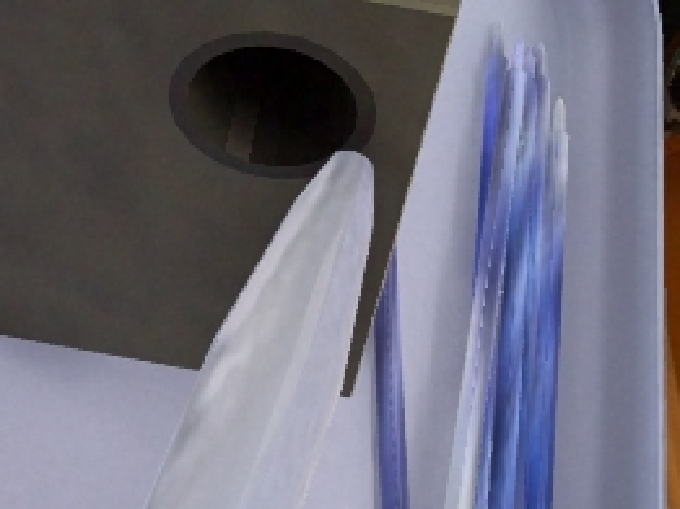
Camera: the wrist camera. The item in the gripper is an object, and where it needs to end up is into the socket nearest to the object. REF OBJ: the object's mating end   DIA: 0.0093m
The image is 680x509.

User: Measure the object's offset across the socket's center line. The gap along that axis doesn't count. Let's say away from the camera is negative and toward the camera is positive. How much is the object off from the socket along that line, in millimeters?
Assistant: -4 mm

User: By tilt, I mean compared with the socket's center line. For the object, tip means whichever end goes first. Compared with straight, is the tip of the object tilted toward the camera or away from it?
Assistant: The tip is tilted 7° toward the camera.

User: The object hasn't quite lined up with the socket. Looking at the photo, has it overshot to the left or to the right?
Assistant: It has overshot to the right.

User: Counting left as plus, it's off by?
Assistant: -7 mm

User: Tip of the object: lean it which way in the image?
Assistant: Left
